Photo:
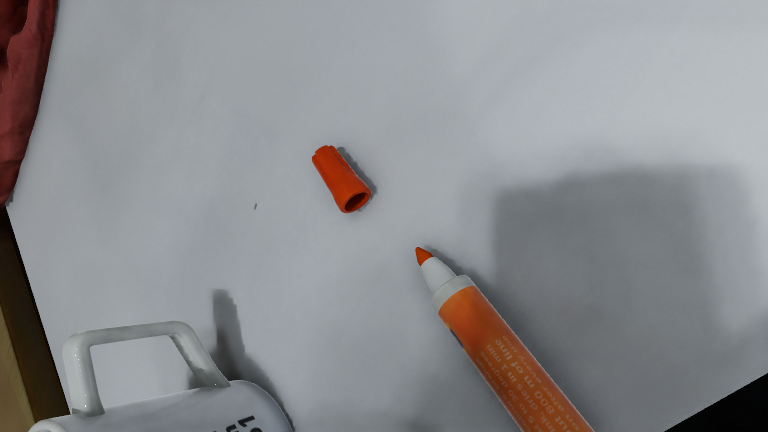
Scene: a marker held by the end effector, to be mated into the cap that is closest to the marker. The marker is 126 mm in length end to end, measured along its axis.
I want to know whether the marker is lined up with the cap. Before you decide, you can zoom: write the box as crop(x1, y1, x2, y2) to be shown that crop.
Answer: crop(290, 90, 500, 300)
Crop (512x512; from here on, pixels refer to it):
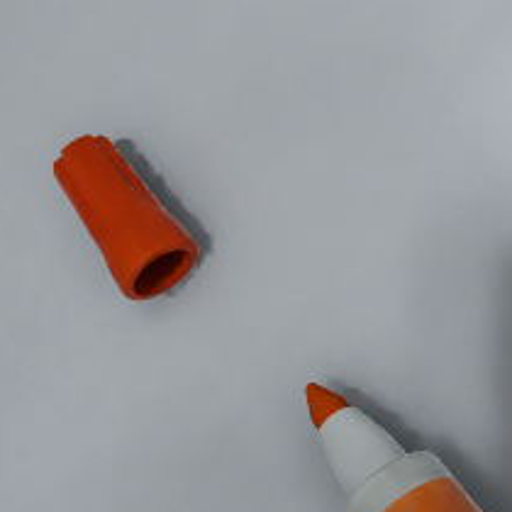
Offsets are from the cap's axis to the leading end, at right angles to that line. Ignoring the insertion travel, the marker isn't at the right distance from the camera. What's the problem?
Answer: It's too close to the camera.
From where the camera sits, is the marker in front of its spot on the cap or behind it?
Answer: in front
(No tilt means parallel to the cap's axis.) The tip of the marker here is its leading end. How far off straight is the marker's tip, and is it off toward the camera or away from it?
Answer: 12°, away from the camera
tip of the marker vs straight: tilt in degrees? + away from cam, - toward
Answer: +12°
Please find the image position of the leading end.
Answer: (307, 384)
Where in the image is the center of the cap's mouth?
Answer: (162, 272)
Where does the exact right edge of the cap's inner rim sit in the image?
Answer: (189, 253)
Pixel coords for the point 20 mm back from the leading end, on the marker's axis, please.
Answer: (382, 480)
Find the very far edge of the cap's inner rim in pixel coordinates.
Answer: (171, 284)
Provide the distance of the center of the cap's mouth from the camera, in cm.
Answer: 19.0 cm
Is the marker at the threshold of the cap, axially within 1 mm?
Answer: no
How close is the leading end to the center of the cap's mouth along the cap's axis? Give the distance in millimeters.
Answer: 31.1 mm
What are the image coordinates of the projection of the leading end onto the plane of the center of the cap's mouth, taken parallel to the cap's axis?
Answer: (200, 236)
